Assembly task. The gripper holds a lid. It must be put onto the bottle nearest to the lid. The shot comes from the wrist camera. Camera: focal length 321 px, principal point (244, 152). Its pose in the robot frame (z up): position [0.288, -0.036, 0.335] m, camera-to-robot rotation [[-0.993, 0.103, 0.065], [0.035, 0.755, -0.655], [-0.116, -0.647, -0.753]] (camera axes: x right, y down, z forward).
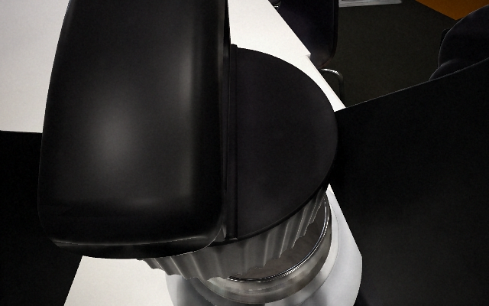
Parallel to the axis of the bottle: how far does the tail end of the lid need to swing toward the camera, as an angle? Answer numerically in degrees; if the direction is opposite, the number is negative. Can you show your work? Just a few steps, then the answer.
Leading end at (214, 169)
50 mm back along its center line: (187, 19)
If it were straight, that would be at (167, 16)
The difference has a component of 6.5 px toward the camera
At about 2.33 px/mm, that's 6.5 / 2.33 = 2.8 mm
Its tail end leans asin(2.8 / 50) = 3° that way, so its leading end points away from the camera
=> -3
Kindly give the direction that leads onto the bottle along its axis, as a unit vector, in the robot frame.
[0.00, 0.00, -1.00]
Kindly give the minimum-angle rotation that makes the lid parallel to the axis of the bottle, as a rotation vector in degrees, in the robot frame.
[2, 5, 0]
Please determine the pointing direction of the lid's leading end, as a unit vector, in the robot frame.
[0.08, -0.04, -1.00]
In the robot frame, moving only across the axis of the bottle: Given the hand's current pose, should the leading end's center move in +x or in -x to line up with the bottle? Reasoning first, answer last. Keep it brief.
Move right ≈ 9.7 mm, along [-0.98, -0.18, 0.00]
Move away from the camera ≈ 0.0 mm, along [0.18, -0.98, 0.00]
x: 9.7 × -0.98 + 0.0 × 0.18 = -9.5 mm
=> -x
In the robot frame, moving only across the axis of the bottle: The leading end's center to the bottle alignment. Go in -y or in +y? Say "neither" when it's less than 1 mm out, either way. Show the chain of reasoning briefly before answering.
Move right ≈ 9.7 mm, along [-0.98, -0.18, 0.00]
Move away from the camera ≈ 0.0 mm, along [0.18, -0.98, 0.00]
y: 9.7 × -0.18 + 0.0 × -0.98 = -1.7 mm
=> -y
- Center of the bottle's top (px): (252, 206)
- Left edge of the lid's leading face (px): (103, 192)
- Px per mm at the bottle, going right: 2.6
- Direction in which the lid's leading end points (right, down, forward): [0.03, 0.62, 0.78]
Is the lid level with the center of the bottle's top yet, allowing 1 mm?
No
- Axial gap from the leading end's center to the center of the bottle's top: 26.7 mm
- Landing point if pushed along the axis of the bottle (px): (227, 212)
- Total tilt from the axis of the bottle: 5 deg
